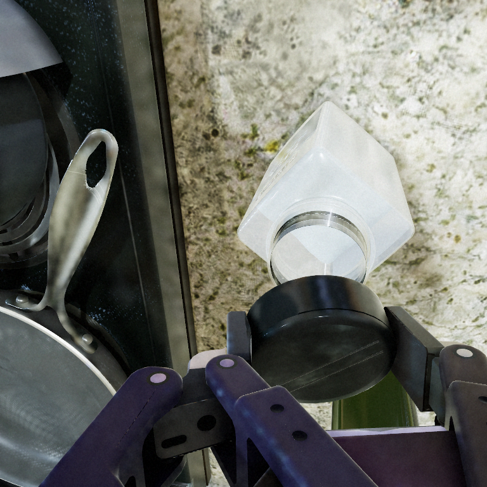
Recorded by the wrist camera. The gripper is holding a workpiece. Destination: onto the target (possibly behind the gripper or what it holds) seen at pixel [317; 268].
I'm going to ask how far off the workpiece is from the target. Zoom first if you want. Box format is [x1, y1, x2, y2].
[150, 160, 410, 420]
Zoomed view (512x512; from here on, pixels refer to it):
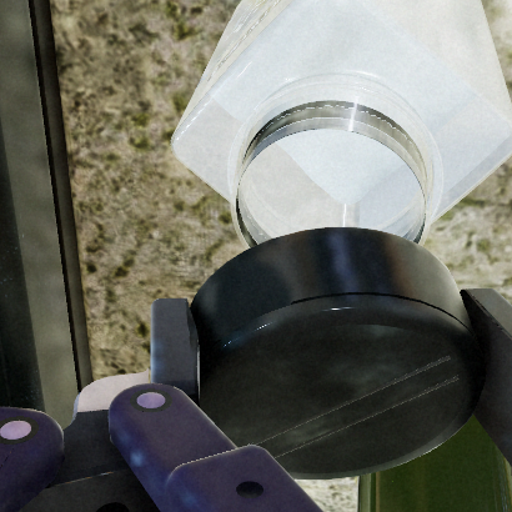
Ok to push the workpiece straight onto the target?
No. Tilt the workpiece's back end 14° to the left and 11° nearer to the camera, pivoting on its leading end. Shift the workpiece 1.1 mm to the left. Then slide it straight on.
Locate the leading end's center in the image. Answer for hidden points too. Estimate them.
[320, 322]
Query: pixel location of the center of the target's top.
[328, 213]
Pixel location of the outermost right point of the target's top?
[431, 225]
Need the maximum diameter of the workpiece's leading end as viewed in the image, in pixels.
274
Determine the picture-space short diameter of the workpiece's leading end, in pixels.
173
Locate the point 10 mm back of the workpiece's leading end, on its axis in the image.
[329, 363]
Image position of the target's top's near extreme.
[338, 123]
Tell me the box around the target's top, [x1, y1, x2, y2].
[229, 123, 431, 293]
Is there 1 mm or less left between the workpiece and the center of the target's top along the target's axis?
No
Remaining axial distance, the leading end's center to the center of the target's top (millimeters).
42.3 mm
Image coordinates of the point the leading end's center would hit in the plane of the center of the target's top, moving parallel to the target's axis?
[333, 212]
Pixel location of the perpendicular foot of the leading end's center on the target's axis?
[315, 323]
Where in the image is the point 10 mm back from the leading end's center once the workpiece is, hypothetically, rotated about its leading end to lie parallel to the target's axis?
[316, 355]
